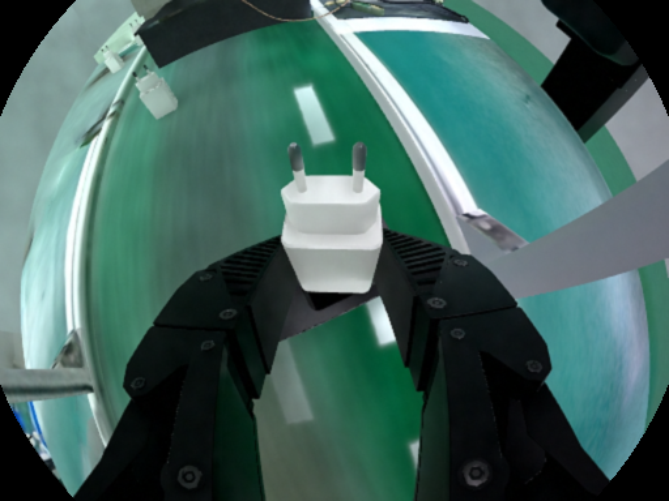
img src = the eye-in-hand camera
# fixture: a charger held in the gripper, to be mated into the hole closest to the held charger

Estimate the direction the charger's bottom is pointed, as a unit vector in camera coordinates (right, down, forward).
[0.04, 0.47, 0.88]
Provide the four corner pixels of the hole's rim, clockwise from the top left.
[292, 267], [358, 236], [381, 280], [312, 313]
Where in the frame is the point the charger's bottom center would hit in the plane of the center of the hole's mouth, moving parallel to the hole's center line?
[336, 274]
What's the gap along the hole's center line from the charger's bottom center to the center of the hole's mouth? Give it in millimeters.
Unclear when looking along the axis: roughly 0 to 16 mm. A look from the side would help.
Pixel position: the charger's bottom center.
[336, 272]
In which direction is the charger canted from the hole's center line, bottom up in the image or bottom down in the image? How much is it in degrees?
Down, 12°
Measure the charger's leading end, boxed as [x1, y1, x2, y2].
[301, 252, 370, 293]
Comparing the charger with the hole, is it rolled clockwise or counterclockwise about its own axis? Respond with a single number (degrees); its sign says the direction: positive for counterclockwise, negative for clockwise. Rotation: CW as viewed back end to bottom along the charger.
-28
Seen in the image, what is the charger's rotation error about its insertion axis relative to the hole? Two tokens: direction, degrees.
clockwise 28
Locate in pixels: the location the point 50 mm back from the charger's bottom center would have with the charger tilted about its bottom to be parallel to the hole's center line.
[334, 248]
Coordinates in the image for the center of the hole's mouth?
[336, 274]
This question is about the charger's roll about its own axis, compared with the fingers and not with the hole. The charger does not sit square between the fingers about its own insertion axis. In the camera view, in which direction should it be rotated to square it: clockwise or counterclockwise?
Counterclockwise
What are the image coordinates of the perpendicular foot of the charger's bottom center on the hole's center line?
[336, 272]
